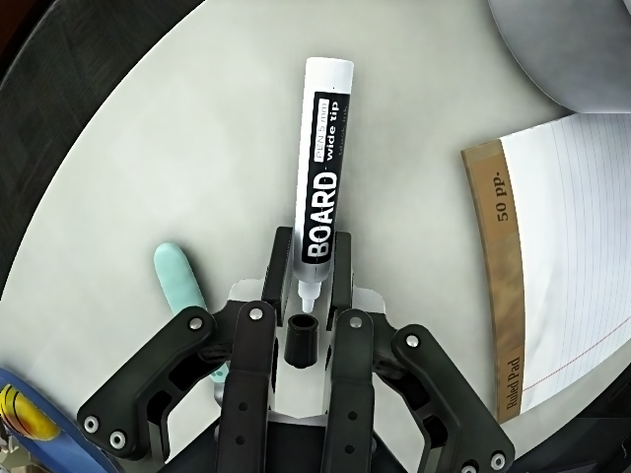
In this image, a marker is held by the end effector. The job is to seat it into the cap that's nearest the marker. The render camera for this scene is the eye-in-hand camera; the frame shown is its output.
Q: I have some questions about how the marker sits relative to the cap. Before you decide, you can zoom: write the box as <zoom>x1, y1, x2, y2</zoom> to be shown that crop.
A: <zoom>260, 240, 360, 340</zoom>
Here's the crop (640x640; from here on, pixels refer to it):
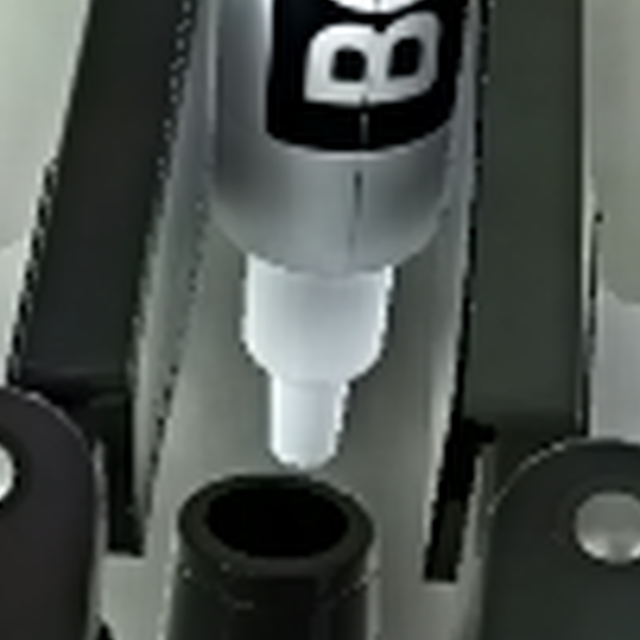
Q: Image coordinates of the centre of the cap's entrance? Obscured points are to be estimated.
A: (276, 521)
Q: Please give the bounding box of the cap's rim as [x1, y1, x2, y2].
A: [205, 484, 346, 560]
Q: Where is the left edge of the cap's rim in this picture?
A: (205, 515)
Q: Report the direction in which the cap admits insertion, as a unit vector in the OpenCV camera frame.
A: [-0.08, 0.96, 0.27]
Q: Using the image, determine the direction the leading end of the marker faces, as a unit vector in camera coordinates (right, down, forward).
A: [-0.08, 0.87, 0.48]
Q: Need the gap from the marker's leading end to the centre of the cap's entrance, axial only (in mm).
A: 2.9 mm
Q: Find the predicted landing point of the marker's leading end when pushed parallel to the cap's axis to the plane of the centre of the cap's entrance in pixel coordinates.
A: (300, 483)
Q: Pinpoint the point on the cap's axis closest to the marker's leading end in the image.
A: (278, 489)
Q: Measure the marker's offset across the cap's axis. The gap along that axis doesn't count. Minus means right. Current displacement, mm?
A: -1.6 mm
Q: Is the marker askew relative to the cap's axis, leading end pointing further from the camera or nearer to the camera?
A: further
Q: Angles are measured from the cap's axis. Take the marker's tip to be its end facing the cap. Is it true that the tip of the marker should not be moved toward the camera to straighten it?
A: No
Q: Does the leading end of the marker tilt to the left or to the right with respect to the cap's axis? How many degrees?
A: left, 0.6°
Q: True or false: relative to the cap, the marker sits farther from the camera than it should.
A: True
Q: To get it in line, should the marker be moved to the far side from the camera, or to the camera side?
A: To the camera side, 5.9 mm.
